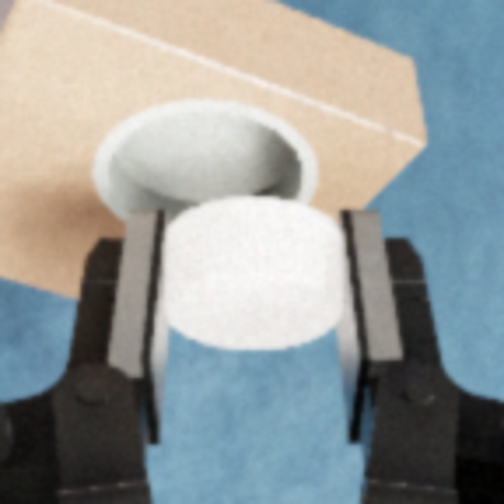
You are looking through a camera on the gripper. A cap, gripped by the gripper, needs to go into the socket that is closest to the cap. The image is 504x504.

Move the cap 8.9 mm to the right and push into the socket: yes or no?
No. That move goes the wrong way. Tilt the cap's back end 7.2 degrees nearer to the camera, pivoting on its leading end. Move the cap 8.9 mm to the left. Then slide it straight in.
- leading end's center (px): (253, 242)
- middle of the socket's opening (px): (205, 178)
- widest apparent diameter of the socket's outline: 194 px
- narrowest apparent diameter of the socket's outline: 124 px
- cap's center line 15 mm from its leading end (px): (252, 318)
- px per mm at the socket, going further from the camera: 3.4
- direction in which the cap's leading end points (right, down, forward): [0.01, -0.82, 0.57]
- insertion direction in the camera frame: [-0.01, -0.75, 0.67]
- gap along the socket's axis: 15.8 mm
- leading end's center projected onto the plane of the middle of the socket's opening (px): (252, 175)
